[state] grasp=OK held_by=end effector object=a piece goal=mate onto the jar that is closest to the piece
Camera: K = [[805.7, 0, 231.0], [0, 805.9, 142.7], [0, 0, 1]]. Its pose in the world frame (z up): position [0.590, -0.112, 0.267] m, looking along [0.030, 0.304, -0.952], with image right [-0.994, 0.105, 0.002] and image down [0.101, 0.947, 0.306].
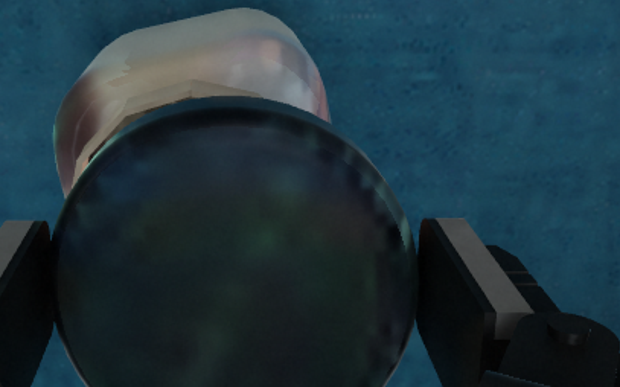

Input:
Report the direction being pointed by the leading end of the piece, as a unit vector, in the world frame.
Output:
[0.01, 0.03, -1.00]
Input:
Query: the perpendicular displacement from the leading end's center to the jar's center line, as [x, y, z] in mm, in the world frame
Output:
[8.2, 4.0, 0.0]
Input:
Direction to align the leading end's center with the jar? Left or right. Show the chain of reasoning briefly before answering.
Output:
Leading end at (230, 268), jar at (197, 218)
Gap along the axis ≈ 35.5 mm
Pushed straight on, it lands at (230, 198)
Its miss has a component of 32.2 px right
Scale that way ≈ 4.3 px/mm
Offset = 32.2 / 4.3 = 7.5 mm
=> left
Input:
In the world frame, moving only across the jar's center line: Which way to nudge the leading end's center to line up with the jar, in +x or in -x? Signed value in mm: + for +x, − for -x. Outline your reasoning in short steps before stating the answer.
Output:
Move right ≈ -7.5 mm, along [-0.99, 0.16, 0.00]
Move away from the camera ≈ 5.3 mm, along [0.16, 0.99, 0.00]
x: -7.5 × -0.99 + 5.3 × 0.16 = 8.3 mm
=> 8.3
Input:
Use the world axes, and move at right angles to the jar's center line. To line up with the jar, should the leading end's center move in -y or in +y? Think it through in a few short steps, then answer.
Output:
Move right ≈ -7.5 mm, along [-0.99, 0.16, 0.00]
Move away from the camera ≈ 5.3 mm, along [0.16, 0.99, 0.00]
y: -7.5 × 0.16 + 5.3 × 0.99 = 4.0 mm
=> +y
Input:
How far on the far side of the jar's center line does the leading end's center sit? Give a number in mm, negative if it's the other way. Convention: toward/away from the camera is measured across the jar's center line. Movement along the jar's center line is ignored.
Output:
-5.3
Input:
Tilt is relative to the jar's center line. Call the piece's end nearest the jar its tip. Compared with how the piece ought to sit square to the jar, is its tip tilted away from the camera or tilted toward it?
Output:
Away from the camera
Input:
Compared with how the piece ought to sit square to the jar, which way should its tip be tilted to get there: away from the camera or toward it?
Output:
Toward it
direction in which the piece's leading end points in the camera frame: [0.00, -0.28, 0.96]
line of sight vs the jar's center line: 23°
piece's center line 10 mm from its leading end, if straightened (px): (231, 293)
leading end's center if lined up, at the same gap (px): (190, 291)
